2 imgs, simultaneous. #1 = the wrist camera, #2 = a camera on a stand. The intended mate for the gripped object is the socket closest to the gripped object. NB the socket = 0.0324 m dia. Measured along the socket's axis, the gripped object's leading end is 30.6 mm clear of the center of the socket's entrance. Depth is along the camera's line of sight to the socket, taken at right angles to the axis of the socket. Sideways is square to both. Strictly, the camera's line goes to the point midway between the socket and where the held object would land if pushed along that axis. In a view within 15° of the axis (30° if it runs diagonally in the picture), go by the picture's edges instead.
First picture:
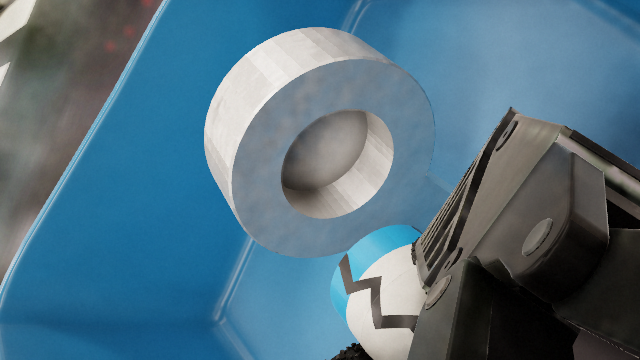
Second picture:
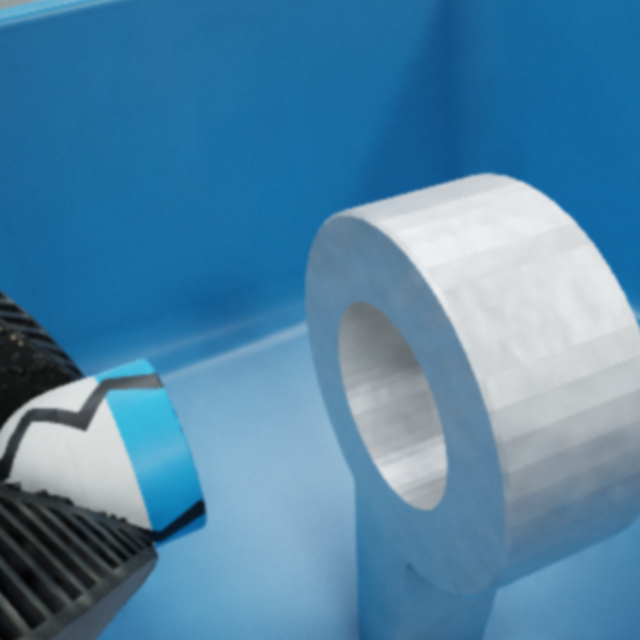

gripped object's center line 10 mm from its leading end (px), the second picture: (109, 466)
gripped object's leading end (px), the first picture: (381, 273)
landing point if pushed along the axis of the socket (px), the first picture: (327, 205)
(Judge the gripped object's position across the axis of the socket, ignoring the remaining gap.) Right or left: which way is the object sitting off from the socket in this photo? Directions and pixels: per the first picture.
left
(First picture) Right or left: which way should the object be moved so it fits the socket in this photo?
right
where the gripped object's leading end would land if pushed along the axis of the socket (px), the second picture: (352, 380)
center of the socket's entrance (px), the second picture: (387, 405)
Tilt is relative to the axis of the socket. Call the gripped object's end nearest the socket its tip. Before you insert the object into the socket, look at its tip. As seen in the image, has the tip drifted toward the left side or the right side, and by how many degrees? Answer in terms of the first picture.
The left side, 2 degrees
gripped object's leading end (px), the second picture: (173, 442)
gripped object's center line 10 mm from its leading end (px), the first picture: (404, 300)
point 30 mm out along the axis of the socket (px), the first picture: (396, 228)
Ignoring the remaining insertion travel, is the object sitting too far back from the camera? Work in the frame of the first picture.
Yes.
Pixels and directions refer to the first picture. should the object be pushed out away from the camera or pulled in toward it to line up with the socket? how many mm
pulled in toward the camera, 7.8 mm
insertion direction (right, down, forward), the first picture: [-0.40, -0.49, 0.77]
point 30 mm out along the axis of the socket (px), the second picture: (198, 473)
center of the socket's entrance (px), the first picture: (339, 166)
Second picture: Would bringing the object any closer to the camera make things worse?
No
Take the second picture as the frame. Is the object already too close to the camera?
No
